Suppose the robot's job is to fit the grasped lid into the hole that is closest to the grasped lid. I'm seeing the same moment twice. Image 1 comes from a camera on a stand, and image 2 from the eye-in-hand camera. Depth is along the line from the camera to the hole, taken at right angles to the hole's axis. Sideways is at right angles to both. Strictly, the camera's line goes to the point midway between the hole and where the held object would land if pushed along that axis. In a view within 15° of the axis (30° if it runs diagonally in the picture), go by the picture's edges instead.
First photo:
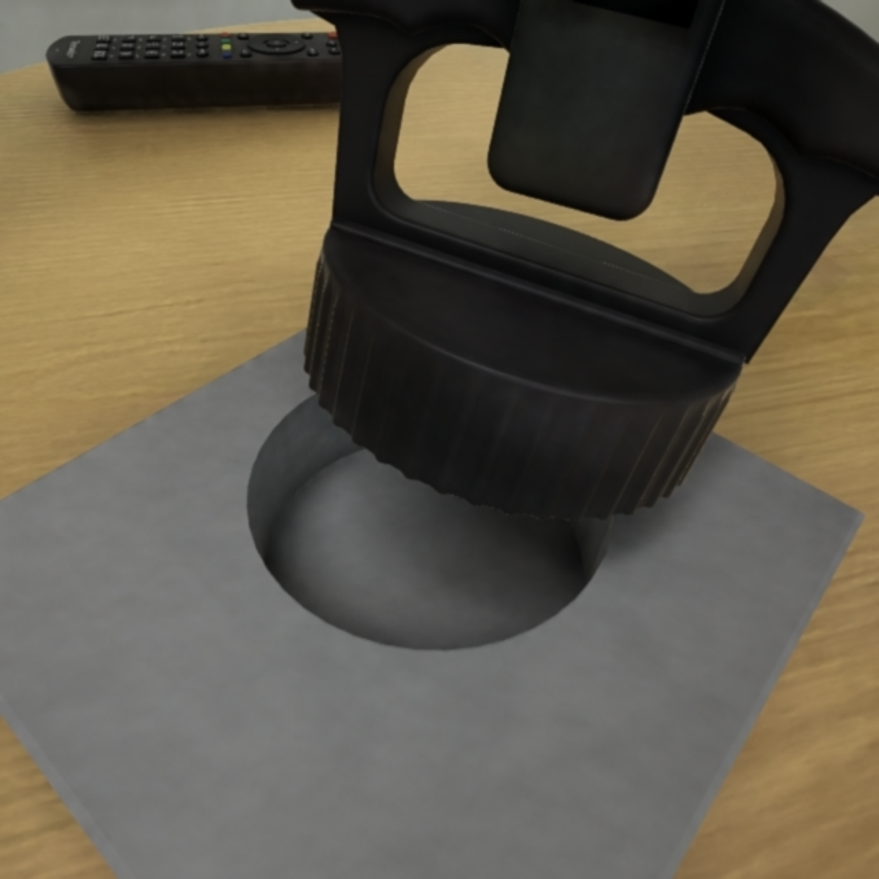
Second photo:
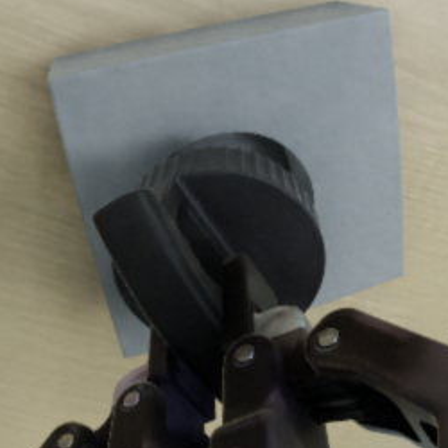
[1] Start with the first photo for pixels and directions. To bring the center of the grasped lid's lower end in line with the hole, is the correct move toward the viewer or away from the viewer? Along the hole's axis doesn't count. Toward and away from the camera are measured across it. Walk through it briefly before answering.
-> The first photo: leading end at (500, 386), hole at (433, 482)
The second photo: leading end at (218, 237), hole at (229, 218)
Let g be the gap along the axis, d the offset away from the first photo's camera, and s the offset to the right in the first photo
s ≈ 10.3 mm
In the first photo it looks 17.9 mm out along the axis: 0.65 g + 0.76 d - 0.04 s = 17.9
In the second photo it looks -6.6 mm across the axis (right is positive): -0.97 d - 0.26 s = -6.6
Solving: g = 23.4 mm, d = 4.0 mm
Final answer: Toward
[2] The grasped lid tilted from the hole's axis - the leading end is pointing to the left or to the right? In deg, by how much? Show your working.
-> Leading end at (500, 386)
50 mm back along its center line: (605, 77)
If it were straight, that would be at (551, 84)
The difference has a component of 58.1 px to the right
At about 7.79 px/mm, that's 58.1 / 7.79 = 7.5 mm
Its rear end leans asin(7.5 / 50) = 9° that way, so its leading end points to the left
Final answer: Left, 9 degrees
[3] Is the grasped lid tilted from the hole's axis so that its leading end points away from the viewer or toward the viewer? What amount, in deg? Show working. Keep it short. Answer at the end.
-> If it were straight, the grasped lid would be seen about 49° from end-on
It's seen about 61° from end-on
Its rear end leans 61 - 49 = 12° away from the viewer, so its leading end points toward the viewer
Final answer: Toward, 12 degrees
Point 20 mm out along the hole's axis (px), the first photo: (439, 409)
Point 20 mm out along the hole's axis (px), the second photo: (243, 241)
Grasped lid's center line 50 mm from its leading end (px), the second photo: (217, 326)
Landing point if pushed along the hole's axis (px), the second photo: (203, 210)
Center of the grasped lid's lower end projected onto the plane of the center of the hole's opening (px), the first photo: (486, 474)
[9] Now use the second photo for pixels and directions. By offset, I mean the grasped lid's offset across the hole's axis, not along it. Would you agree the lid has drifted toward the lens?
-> Yes
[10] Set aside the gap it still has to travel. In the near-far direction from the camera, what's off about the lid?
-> It's too near the camera.
